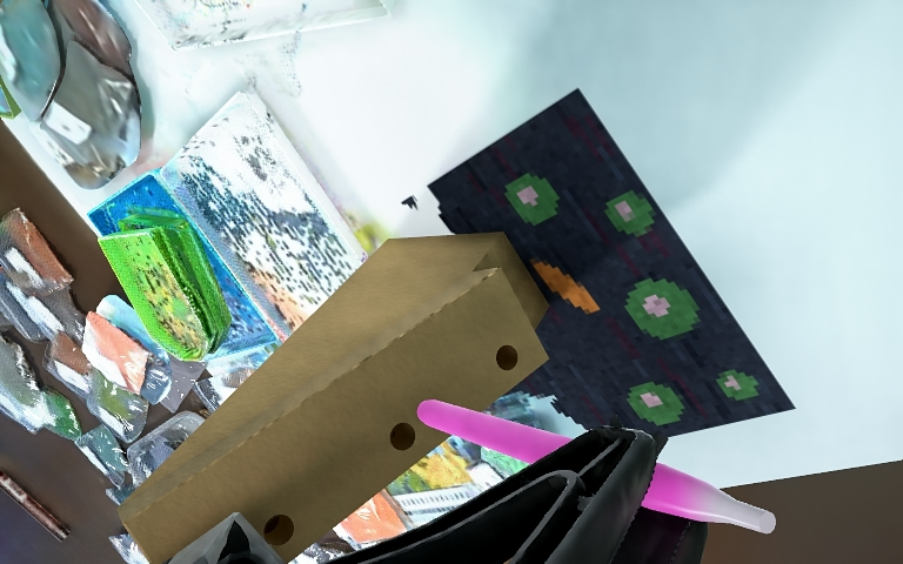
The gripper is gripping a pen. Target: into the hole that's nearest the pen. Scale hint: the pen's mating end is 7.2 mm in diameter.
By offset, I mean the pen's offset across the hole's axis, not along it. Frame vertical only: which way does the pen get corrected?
Toward the bottom

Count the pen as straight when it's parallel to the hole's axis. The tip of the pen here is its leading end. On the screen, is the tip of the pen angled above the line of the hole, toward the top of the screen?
Yes

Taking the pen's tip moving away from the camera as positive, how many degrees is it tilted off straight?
4°

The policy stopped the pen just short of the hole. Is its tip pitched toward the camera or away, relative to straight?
Its tip is pitched away from the camera.

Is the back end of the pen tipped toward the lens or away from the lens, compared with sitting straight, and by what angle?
Toward the lens, 4°

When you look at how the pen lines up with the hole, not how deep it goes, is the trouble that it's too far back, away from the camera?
No

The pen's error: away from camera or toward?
Toward the camera.

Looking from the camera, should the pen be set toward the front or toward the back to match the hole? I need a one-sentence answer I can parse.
It should be set toward the back.
